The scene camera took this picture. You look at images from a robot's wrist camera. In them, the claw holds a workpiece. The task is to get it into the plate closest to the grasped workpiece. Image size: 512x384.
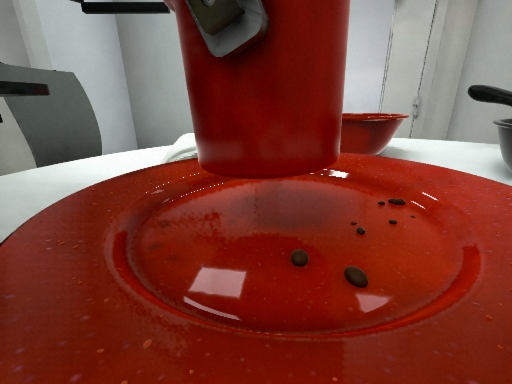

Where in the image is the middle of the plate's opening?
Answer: (269, 189)
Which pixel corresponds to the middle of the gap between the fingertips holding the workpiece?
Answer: (248, 46)
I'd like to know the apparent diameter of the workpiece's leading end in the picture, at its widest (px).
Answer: 138
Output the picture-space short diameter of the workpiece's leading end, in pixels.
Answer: 33
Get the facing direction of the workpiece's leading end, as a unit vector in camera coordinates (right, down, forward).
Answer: [0.06, 0.93, 0.35]
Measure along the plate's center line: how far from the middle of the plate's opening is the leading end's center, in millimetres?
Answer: 19 mm
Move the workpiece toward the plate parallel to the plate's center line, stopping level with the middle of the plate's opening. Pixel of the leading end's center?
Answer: (267, 190)
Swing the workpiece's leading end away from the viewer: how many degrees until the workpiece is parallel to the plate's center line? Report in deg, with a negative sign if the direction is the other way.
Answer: -1
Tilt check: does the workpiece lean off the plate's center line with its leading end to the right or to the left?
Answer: right
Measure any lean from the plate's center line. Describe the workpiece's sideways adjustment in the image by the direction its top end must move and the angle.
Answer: Right, 3°
